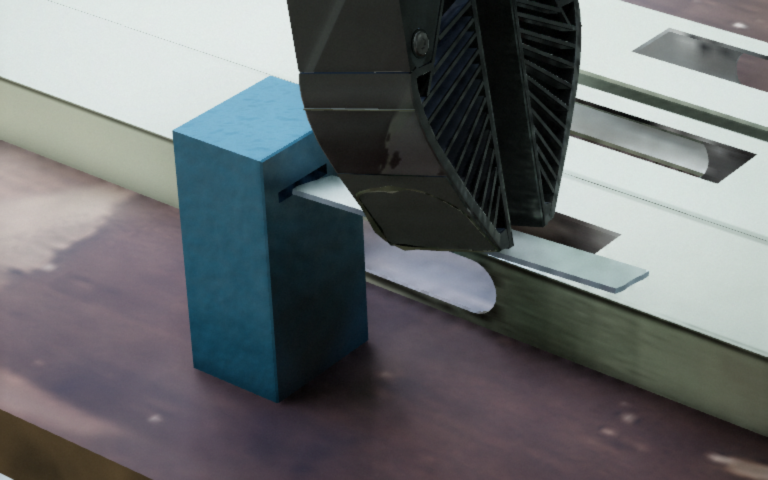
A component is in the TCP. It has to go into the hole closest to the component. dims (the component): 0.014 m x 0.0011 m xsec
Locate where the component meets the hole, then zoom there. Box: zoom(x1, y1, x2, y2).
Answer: zoom(250, 130, 380, 260)
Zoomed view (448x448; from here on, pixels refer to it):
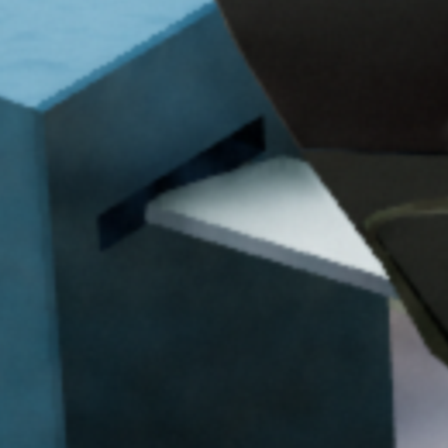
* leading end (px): [207, 185]
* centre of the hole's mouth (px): [182, 182]
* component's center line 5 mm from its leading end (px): [276, 206]
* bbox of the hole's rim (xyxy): [97, 114, 265, 253]
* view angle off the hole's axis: 54.3°
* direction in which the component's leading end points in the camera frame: [-0.83, -0.26, 0.50]
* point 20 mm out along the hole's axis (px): [444, 276]
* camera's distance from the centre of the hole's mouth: 48.7 cm
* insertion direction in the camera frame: [-0.78, -0.29, 0.55]
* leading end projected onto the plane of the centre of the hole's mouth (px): [182, 176]
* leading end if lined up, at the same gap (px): [207, 192]
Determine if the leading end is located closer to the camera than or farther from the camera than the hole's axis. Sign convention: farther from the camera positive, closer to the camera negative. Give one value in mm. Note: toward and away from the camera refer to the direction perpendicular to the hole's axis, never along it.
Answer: -0.2
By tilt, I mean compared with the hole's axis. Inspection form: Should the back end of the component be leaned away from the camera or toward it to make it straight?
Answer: The back end should be leaned 3.4° toward the camera.
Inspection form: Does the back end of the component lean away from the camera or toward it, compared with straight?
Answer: The back end leans 3.4° away from the camera.
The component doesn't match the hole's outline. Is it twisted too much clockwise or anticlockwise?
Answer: clockwise
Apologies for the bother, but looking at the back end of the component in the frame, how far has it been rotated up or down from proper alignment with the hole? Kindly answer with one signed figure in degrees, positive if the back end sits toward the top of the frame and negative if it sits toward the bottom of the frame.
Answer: +2.2°
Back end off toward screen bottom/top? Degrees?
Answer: Toward screen top, 2.2°
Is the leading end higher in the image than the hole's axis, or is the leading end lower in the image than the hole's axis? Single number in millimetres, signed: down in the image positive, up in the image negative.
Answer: -0.4
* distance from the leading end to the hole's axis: 0.4 mm
